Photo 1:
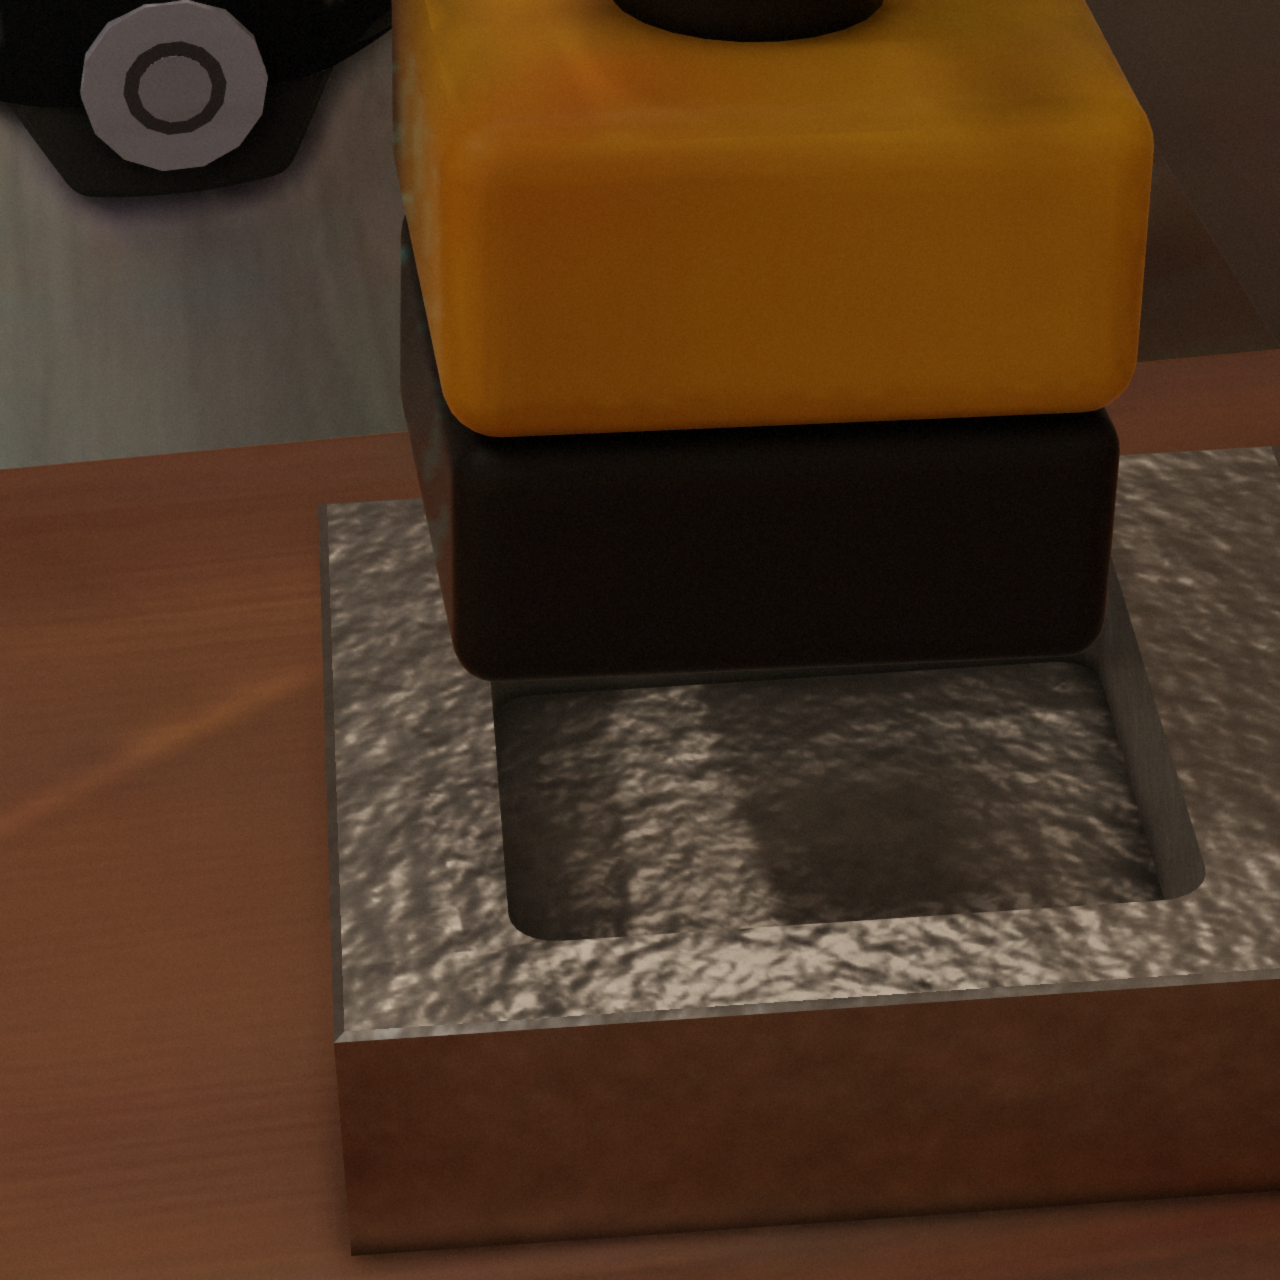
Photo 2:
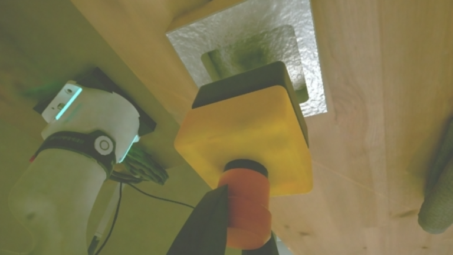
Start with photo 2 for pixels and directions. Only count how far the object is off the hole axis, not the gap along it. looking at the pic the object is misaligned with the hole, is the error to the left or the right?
to the left
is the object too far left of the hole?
yes
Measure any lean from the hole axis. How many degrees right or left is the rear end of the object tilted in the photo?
6° left.
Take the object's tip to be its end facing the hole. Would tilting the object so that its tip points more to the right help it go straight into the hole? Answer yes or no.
no
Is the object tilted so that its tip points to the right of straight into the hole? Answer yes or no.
yes
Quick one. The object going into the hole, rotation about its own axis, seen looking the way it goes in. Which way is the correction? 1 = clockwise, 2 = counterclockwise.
1
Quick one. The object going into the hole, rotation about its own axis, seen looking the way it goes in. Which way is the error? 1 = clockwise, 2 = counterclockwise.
2
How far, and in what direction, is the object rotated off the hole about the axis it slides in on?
4 degrees counterclockwise
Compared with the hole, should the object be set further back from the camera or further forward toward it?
Further forward
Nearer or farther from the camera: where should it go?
nearer
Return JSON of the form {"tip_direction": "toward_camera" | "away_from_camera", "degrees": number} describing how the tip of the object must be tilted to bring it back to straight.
{"tip_direction": "toward_camera", "degrees": 2}
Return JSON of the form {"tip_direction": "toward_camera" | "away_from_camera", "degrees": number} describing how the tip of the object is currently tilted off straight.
{"tip_direction": "away_from_camera", "degrees": 2}
